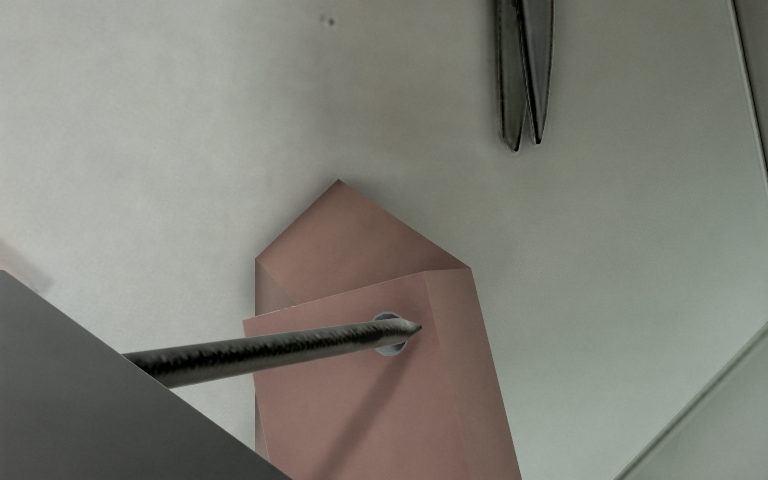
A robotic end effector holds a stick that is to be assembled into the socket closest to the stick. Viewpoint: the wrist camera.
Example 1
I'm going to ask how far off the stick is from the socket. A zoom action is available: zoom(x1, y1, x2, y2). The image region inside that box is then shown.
zoom(350, 190, 540, 380)
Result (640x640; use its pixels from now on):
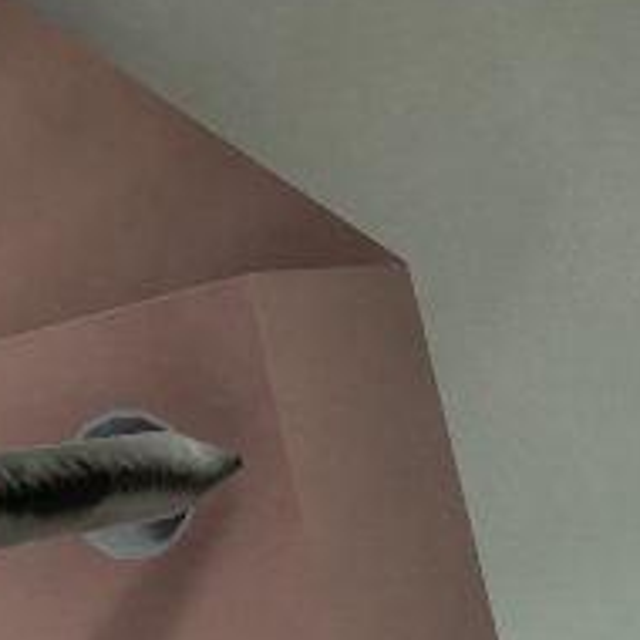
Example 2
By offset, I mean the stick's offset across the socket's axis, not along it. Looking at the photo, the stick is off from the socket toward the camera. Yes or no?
Yes
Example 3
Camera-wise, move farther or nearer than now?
Farther
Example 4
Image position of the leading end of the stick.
[235, 462]
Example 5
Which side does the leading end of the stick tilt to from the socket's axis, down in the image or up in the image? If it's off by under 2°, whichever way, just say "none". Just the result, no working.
none
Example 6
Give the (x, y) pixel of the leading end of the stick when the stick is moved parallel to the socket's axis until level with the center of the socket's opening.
[250, 458]
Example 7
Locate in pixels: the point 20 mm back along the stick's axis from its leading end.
[56, 491]
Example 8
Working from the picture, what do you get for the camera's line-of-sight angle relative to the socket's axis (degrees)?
29°
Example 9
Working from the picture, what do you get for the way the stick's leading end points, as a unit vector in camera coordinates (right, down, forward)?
[0.48, 0.03, 0.88]
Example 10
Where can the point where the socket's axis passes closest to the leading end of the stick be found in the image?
[112, 487]
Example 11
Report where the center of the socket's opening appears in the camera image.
[128, 484]
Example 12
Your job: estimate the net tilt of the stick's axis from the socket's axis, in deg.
1°
